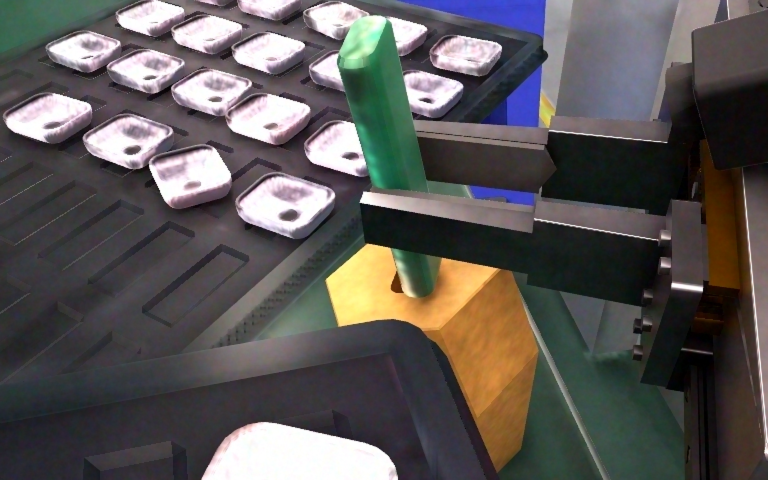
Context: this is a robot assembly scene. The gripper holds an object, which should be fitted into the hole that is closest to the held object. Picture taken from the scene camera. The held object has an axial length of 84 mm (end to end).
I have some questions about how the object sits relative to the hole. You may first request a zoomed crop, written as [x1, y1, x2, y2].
[190, 60, 580, 450]
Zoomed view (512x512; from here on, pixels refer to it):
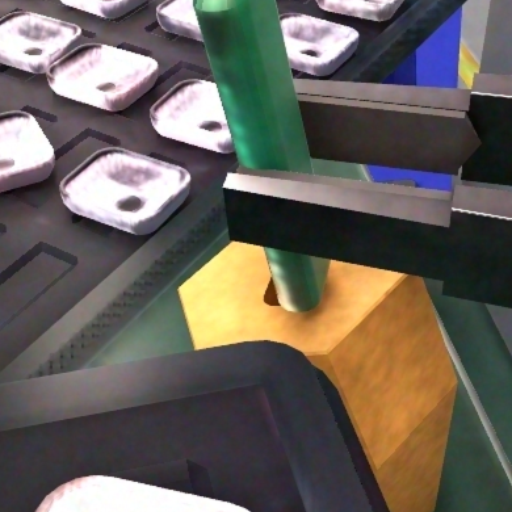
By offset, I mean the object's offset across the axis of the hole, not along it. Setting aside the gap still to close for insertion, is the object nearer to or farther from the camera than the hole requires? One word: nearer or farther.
nearer
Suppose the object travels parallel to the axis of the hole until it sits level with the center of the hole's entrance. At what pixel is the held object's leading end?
(312,294)
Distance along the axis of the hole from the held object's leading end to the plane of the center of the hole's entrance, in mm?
4.0 mm
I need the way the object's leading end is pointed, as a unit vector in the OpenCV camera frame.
[0.20, 0.68, 0.70]
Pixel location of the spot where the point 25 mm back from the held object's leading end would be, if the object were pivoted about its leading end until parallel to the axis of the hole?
(270,195)
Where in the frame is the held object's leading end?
(306,281)
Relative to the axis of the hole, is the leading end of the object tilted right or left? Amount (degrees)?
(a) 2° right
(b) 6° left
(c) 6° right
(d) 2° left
b
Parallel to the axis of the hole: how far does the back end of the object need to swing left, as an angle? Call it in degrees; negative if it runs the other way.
+6
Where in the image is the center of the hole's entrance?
(290,276)
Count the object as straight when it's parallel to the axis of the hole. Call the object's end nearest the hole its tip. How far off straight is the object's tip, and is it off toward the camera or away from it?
13°, away from the camera
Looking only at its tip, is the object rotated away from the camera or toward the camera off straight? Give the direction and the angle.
Away from the camera, 13°
